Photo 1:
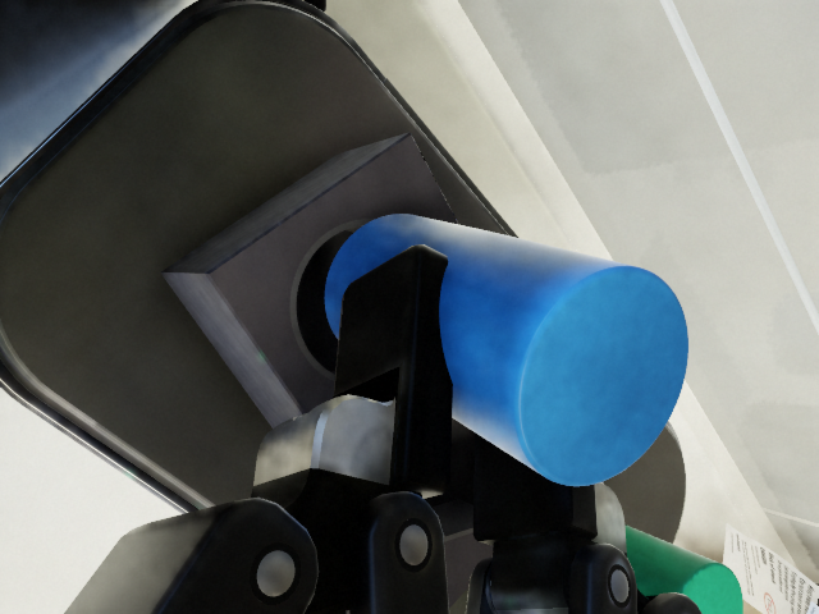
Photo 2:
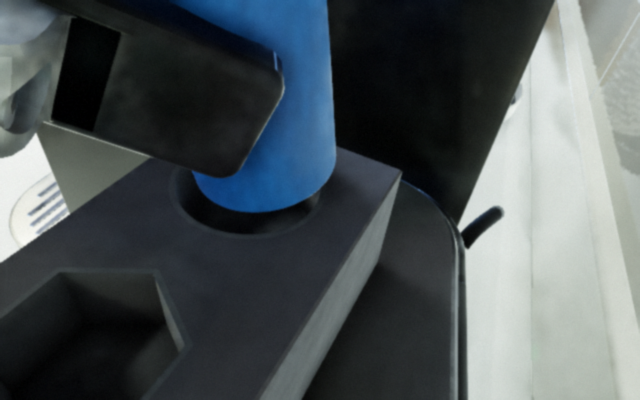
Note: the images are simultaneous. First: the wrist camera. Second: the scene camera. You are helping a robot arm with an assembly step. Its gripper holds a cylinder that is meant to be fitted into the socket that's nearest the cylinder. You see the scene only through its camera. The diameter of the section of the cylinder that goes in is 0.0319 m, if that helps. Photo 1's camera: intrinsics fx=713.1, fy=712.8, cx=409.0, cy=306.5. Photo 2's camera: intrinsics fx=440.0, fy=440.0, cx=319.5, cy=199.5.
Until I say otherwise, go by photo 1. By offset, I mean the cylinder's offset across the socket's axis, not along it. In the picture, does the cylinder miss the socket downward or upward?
It misses upward in the picture.
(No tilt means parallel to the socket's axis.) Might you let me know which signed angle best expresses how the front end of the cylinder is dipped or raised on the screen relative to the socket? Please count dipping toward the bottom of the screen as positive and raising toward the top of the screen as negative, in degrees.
-11°
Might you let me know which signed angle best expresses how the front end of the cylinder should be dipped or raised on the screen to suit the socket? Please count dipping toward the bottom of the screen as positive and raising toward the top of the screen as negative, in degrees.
+11°
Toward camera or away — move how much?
2 mm toward the camera.
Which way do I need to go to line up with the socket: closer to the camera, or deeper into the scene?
Closer to the camera.
